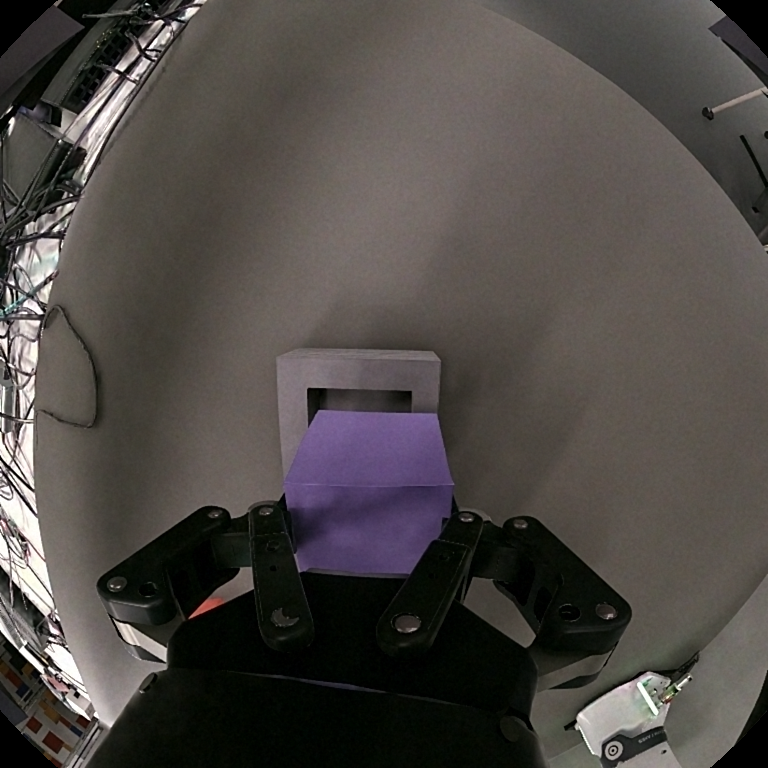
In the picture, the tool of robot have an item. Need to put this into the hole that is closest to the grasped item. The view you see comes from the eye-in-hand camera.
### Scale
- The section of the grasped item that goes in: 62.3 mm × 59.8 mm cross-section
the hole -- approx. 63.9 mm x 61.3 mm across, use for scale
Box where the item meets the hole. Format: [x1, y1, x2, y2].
[210, 340, 510, 640]
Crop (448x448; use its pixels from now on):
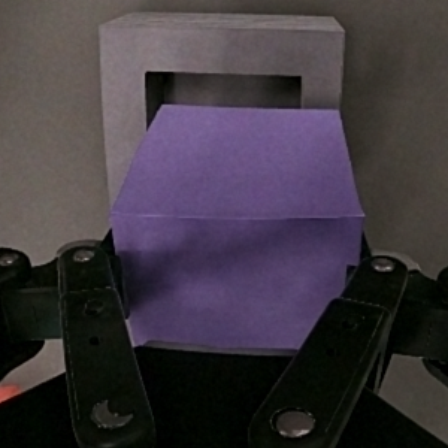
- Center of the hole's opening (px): x=223, y=147
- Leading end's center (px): x=250, y=181
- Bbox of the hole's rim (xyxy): [144, 70, 308, 219]
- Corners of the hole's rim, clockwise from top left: x=144, y=70, x=308, y=76, x=301, y=219, x=150, y=211
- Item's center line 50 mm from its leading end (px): x=238, y=274
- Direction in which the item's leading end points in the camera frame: [0.05, -0.32, 0.95]
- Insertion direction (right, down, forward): [0.05, -0.20, 0.98]
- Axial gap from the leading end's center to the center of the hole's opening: 22.8 mm
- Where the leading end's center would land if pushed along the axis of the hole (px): x=253, y=157
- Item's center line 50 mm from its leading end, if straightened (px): x=238, y=257
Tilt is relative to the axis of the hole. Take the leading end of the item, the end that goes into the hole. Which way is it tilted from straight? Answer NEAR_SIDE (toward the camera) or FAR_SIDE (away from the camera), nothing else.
NEAR_SIDE
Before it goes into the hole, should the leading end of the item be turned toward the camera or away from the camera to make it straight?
away
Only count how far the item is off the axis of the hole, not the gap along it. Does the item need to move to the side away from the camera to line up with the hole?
No
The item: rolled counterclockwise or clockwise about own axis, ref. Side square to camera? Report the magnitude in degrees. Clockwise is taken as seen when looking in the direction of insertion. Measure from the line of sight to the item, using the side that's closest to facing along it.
Counterclockwise, 6 deg
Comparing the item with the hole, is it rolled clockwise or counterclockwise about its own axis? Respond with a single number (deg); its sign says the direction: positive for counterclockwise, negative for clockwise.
0
